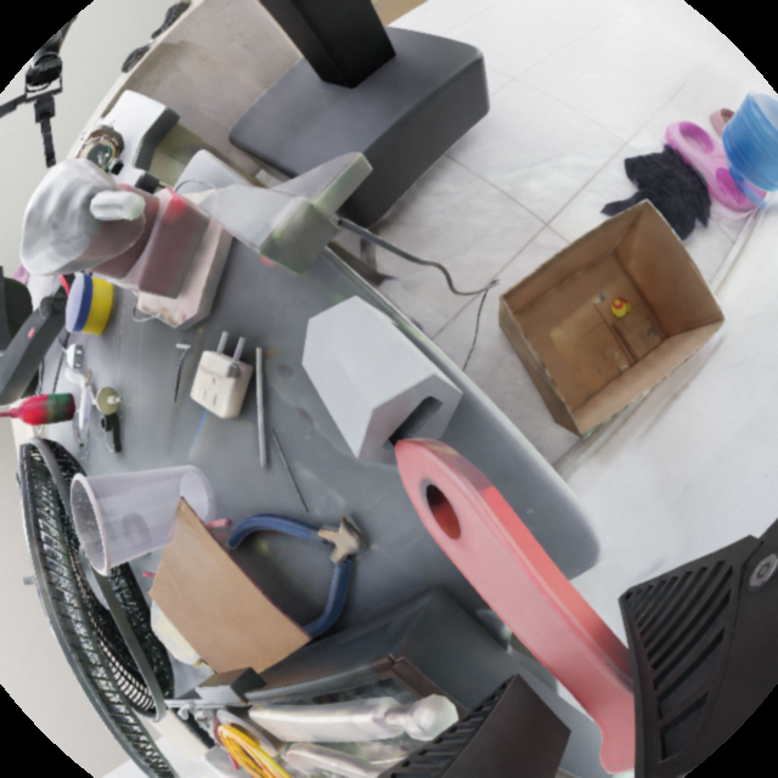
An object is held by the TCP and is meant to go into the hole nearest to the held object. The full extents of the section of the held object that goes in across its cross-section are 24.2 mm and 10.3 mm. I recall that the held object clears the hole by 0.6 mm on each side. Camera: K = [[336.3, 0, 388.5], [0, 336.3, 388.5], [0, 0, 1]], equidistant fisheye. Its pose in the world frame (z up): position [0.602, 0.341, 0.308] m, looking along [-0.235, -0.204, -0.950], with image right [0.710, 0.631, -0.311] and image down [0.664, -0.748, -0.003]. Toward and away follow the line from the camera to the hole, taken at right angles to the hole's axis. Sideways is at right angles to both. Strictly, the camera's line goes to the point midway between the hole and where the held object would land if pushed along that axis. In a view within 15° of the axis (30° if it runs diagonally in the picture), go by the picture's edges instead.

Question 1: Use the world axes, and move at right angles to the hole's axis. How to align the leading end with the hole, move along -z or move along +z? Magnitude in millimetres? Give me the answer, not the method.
1 mm -z
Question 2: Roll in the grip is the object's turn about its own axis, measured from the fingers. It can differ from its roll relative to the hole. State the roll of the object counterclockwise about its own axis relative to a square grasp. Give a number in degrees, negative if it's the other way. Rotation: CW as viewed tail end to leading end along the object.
23
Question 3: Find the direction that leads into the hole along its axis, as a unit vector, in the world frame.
[-0.90, 0.02, -0.44]
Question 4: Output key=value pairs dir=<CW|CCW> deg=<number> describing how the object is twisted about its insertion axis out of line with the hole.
dir=CCW deg=22
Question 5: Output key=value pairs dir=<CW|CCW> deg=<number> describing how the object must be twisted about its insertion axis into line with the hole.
dir=CW deg=22
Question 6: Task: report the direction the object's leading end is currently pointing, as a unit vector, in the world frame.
[-0.87, -0.03, -0.49]
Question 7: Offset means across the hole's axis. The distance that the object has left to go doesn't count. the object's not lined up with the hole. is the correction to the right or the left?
to the right
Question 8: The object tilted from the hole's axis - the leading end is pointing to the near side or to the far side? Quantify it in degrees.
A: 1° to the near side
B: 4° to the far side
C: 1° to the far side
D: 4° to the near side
B
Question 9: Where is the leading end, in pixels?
[404, 441]
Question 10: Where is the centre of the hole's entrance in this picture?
[412, 425]
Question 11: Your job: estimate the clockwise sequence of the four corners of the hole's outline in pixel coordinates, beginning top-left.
[428, 394], [444, 403], [398, 452], [379, 447]
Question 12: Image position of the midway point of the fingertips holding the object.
[596, 671]
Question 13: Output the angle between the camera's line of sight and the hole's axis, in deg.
59
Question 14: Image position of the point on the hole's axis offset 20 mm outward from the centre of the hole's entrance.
[445, 466]
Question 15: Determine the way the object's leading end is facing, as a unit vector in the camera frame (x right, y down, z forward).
[-0.49, -0.56, 0.67]
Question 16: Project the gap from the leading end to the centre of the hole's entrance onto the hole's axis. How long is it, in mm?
3 mm
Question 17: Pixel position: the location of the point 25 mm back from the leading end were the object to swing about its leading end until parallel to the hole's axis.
[446, 496]
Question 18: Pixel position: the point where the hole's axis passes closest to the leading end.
[417, 431]
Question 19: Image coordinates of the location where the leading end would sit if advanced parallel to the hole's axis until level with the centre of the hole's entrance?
[400, 435]
